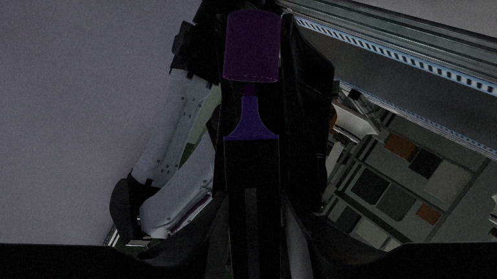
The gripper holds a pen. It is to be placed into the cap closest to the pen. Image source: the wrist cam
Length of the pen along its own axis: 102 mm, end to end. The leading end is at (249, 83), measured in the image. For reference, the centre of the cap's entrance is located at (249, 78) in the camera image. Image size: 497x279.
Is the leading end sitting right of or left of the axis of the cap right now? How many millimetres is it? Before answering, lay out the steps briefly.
Leading end at (249, 83), cap at (249, 78)
Gap along the axis ≈ 2.1 mm
Pushed straight in, it lands at (249, 79)
Its miss has a component of 0.4 px left
Scale that way ≈ 2.02 px/mm
Offset = 0.4 / 2.02 = 0.2 mm
So: 0.2 mm left
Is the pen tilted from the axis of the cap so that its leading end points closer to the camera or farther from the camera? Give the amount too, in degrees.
1° farther
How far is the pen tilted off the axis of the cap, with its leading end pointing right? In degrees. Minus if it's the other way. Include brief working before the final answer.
Leading end at (249, 83)
50 mm back along its center line: (253, 183)
If it were straight, that would be at (241, 183)
The difference has a component of 11.9 px right
At about 1.99 px/mm, that's 11.9 / 1.99 = 6.0 mm
Its back end leans asin(6.0 / 50) = 7° that way, so its leading end points left
So: -7
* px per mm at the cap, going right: 2.0
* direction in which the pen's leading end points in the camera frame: [-0.04, -1.00, -0.02]
